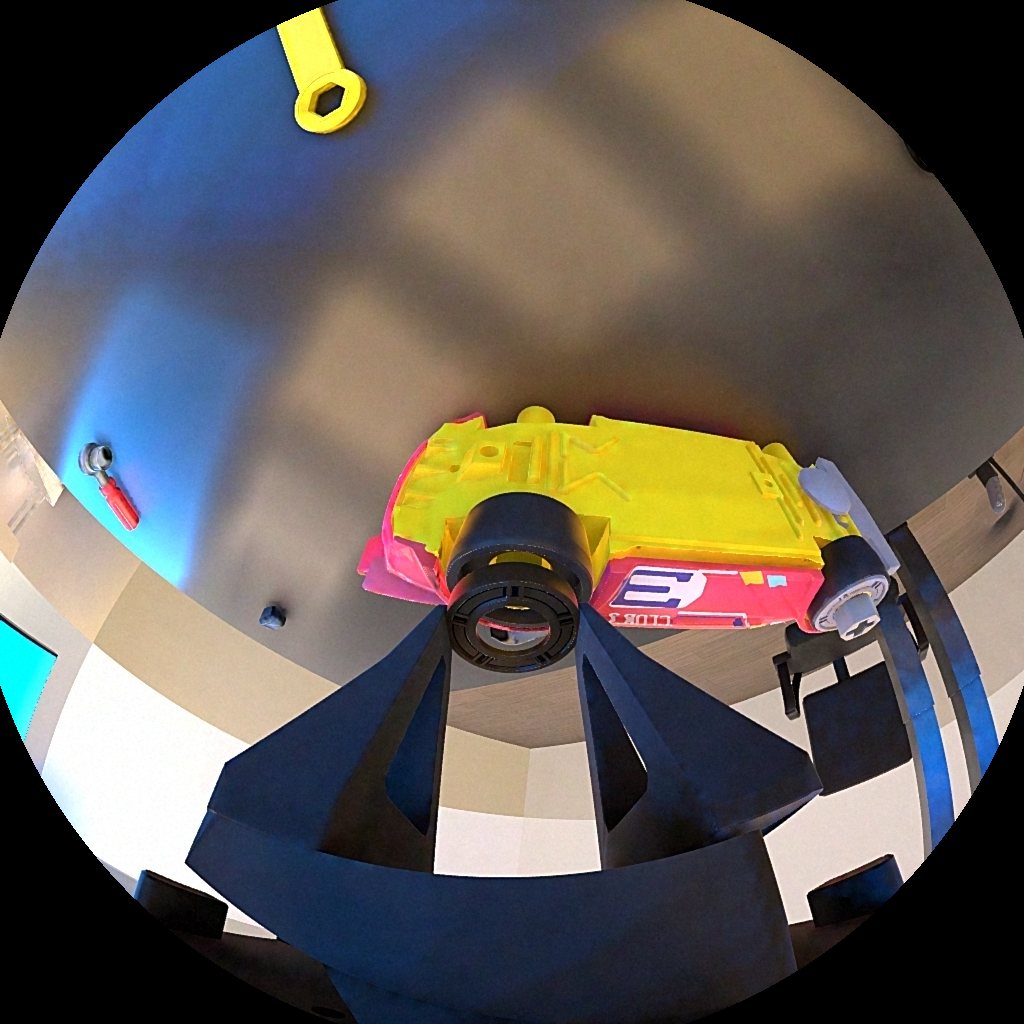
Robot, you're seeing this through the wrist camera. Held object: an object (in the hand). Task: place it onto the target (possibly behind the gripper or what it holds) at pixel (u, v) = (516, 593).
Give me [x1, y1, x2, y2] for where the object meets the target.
[410, 480, 600, 670]
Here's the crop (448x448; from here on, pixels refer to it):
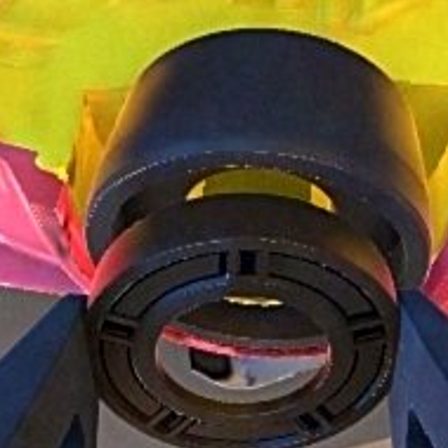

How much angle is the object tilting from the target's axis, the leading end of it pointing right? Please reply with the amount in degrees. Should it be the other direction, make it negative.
-6

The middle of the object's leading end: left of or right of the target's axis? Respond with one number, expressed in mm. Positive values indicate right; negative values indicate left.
-0.5

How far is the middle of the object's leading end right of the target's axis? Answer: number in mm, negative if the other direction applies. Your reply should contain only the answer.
-0.5

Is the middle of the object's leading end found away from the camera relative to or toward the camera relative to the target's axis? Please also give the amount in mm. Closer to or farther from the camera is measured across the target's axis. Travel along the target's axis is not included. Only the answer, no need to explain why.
toward, 2.0 mm

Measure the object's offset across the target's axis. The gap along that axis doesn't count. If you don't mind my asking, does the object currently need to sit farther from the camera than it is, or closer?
farther

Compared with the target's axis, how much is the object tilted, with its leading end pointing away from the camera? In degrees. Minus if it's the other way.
15

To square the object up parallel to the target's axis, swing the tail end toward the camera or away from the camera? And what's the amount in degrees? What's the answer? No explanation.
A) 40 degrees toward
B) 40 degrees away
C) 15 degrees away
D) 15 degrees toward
C
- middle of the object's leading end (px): (242, 312)
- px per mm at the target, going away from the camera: 4.2
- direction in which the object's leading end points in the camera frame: [-0.01, -0.49, 0.87]
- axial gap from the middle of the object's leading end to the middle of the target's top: 8.4 mm
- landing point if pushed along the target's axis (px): (248, 257)
